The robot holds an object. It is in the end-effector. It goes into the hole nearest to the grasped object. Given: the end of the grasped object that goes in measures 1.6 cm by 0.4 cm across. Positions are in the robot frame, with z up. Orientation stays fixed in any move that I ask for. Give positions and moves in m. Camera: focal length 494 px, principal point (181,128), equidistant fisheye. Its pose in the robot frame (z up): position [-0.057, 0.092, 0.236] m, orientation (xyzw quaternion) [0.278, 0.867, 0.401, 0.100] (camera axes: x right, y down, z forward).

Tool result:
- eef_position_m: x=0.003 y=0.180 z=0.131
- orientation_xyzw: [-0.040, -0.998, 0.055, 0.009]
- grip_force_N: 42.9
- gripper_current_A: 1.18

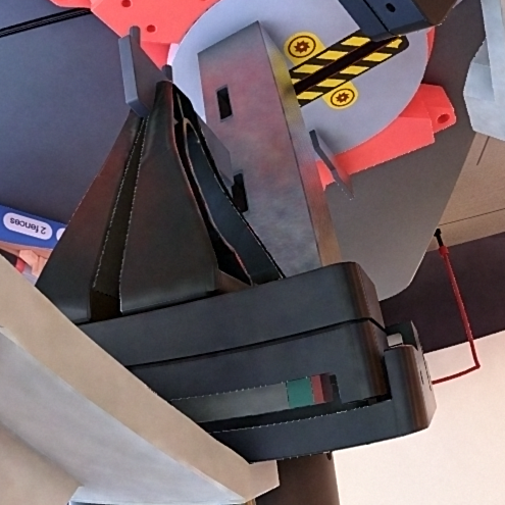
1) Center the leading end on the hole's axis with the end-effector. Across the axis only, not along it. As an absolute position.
x=0.005 y=0.180 z=0.134
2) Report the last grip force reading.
42.9 N
